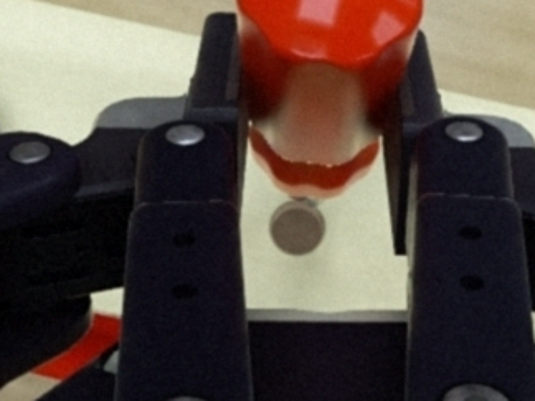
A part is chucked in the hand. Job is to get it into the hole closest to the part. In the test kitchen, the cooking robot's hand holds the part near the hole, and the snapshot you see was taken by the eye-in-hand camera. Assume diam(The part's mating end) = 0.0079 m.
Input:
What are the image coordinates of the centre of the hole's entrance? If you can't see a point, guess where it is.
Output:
(297, 227)

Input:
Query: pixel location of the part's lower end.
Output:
(308, 195)

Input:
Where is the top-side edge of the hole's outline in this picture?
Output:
(297, 201)

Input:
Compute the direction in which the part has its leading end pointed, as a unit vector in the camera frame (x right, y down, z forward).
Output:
[-0.07, 0.30, 0.95]

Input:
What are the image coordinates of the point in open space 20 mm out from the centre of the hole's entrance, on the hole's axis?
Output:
(298, 211)

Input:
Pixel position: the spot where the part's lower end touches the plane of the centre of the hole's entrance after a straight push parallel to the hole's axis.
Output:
(308, 197)

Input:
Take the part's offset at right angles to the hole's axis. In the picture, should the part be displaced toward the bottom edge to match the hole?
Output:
Yes

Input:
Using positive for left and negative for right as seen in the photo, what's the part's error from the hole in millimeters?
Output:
-2.5 mm

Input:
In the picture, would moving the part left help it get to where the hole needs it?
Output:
Yes

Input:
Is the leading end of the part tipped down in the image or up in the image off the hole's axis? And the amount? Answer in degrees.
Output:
1.1° down

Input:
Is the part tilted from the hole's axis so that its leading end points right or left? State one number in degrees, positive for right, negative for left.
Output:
0.0
